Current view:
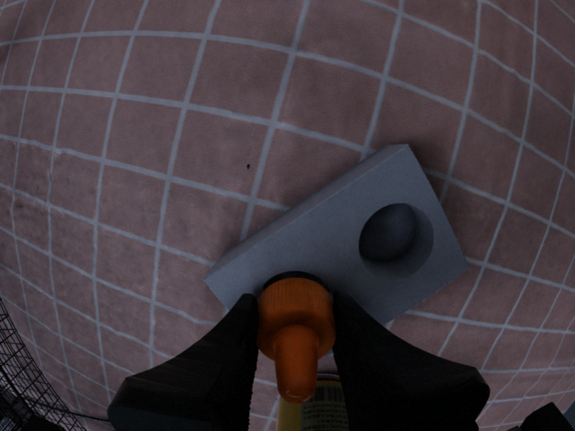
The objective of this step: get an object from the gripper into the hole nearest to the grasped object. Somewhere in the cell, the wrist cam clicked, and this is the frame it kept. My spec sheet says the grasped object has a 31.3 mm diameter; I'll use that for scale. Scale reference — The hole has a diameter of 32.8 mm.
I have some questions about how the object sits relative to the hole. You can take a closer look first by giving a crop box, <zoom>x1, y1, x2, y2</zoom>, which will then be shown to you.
<zoom>210, 250, 390, 430</zoom>
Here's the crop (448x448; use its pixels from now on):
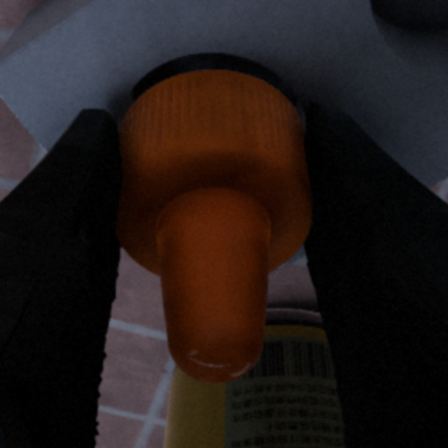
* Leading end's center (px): (211, 145)
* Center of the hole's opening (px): (211, 139)
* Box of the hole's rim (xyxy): [117, 52, 307, 215]
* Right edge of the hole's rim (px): (307, 143)
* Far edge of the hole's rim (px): (206, 215)
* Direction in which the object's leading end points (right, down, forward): [0.00, -0.34, 0.94]
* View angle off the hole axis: 31°
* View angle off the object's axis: 39°
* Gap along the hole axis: 2.3 mm
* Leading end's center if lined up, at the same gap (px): (211, 146)
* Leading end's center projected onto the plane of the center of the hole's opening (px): (211, 138)

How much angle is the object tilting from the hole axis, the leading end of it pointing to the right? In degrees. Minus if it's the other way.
-4

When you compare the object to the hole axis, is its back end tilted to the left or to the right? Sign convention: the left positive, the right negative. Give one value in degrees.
-4

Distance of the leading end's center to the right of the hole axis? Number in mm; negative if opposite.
0.0

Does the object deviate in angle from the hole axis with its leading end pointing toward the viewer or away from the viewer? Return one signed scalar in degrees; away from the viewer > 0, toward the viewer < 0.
-7
